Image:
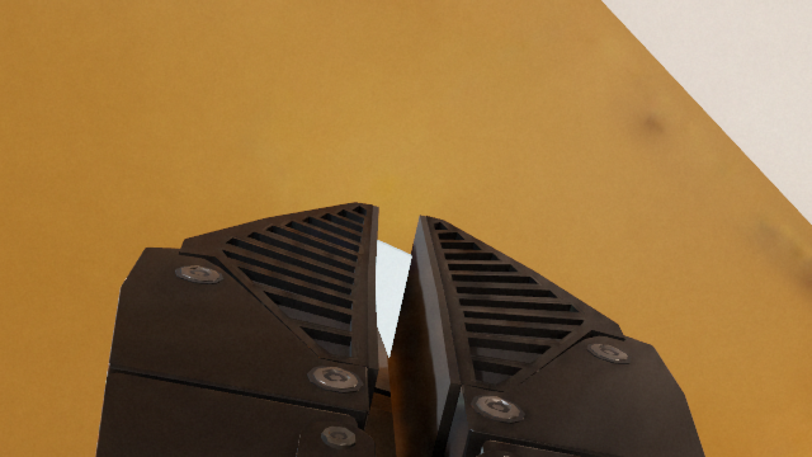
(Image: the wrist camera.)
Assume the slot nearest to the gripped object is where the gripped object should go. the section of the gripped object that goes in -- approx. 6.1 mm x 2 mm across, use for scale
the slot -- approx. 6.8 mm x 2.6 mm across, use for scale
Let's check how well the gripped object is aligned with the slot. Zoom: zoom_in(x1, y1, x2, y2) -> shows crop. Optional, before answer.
zoom_in(290, 197, 550, 457)
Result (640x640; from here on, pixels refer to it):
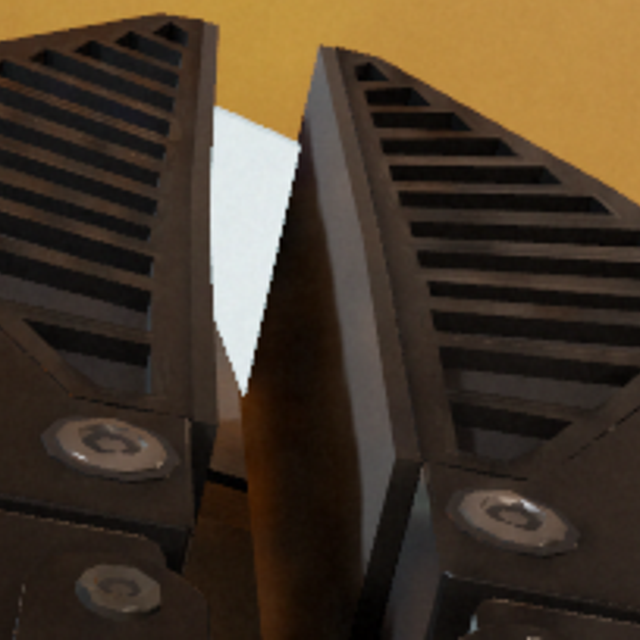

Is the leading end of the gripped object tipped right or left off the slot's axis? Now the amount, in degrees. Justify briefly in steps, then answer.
Leading end at [250, 407]
20 mm back along its center line: [225, 139]
If it were straight, that would be at [338, 150]
The difference has a component of 110.2 px left
At about 14.26 px/mm, that's 110.2 / 14.26 = 7.7 mm
Its back end leans asin(7.7 / 20) = 23° that way, so its leading end points right
=> 23° right

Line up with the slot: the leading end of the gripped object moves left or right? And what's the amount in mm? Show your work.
Leading end at [250, 407], slot at [221, 478]
Gap along the axis ≈ 5.8 mm
Pushed straight in, it lands at [225, 480]
Its miss has a component of 3.9 px right
Scale that way ≈ 13.84 px/mm
Offset = 3.9 / 13.84 = 0.3 mm
=> 0.3 mm left

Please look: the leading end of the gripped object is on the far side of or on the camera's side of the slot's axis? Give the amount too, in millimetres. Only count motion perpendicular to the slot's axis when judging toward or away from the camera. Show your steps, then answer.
Leading end at [250, 407], slot at [221, 478]
Gap along the axis ≈ 5.8 mm
Pushed straight in, it lands at [225, 480]
Its miss has a component of 0.2 px away from the camera
Scale that way ≈ 4.83 px/mm
Offset = 0.2 / 4.83 = 0.0 mm
=> 0.0 mm

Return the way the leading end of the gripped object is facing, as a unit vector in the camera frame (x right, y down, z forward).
[0.09, 0.97, 0.22]

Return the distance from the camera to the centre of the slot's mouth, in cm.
16.3 cm

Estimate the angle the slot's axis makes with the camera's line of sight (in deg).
70
